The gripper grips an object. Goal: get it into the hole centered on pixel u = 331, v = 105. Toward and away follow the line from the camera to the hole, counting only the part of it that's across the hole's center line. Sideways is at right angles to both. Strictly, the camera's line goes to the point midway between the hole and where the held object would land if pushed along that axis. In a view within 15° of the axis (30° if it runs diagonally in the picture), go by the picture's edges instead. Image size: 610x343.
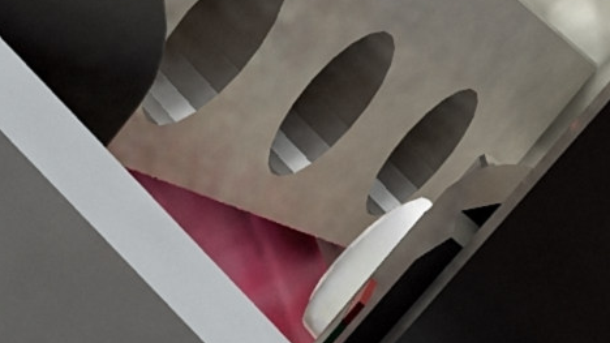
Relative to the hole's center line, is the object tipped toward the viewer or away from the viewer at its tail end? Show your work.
If it were straight, the object would be seen about 58° from end-on
It's seen about 68° from end-on
Its tail end leans 68 - 58 = 10° away from the viewer, so its leading end points toward the viewer
So: away
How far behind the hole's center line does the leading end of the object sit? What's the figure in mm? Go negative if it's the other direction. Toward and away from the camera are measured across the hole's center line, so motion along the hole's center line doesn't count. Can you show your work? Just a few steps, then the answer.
Leading end at [359, 256], hole at [331, 105]
Gap along the axis ≈ 18.5 mm
Pushed straight in, it lands at [288, 178]
Its miss has a component of 22.9 px away from the viewer
Scale that way ≈ 4.15 px/mm
Offset = 22.9 / 4.15 = 5.5 mm
So: 5.5
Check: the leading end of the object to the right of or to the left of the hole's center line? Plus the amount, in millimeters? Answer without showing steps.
12.0 mm left
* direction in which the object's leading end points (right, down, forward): [-0.63, -0.68, 0.37]
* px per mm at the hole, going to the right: 6.9
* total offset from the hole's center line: 13.2 mm
